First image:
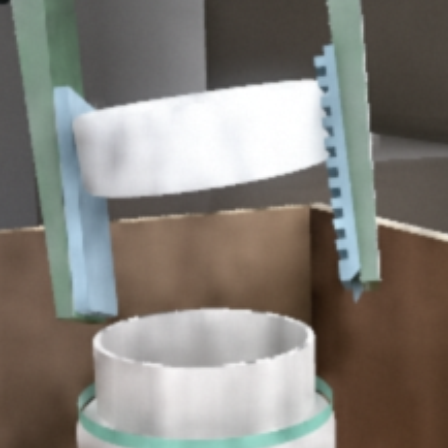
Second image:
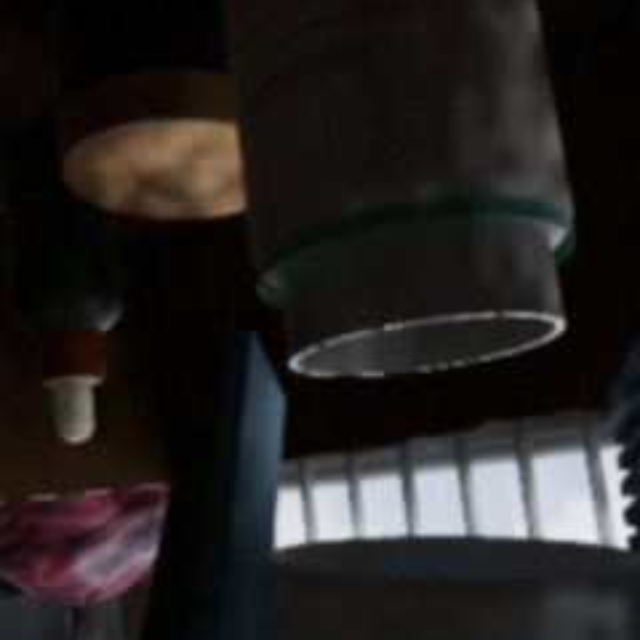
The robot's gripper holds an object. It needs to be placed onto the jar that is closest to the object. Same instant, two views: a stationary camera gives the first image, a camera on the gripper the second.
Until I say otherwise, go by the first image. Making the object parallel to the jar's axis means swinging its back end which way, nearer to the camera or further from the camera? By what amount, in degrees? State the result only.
Nearer, 1 degree
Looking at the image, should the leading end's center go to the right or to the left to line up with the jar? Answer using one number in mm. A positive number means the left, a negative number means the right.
2
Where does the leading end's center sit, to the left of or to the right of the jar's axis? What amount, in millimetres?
Right, 2 mm
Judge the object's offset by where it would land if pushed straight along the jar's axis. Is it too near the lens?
No
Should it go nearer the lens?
Yes
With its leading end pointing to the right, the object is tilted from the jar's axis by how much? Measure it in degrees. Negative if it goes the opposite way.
7
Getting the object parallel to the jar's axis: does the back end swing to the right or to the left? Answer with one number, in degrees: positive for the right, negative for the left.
7
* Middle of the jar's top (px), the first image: (204, 335)
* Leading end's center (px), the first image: (208, 174)
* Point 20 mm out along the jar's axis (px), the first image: (201, 234)
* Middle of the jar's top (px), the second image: (426, 349)
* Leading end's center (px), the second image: (453, 552)
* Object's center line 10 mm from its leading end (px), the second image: (454, 633)
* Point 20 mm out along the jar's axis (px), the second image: (444, 477)
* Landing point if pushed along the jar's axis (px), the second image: (422, 328)
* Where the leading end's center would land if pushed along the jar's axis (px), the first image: (212, 314)
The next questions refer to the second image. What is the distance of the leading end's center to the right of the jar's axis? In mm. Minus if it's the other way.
0
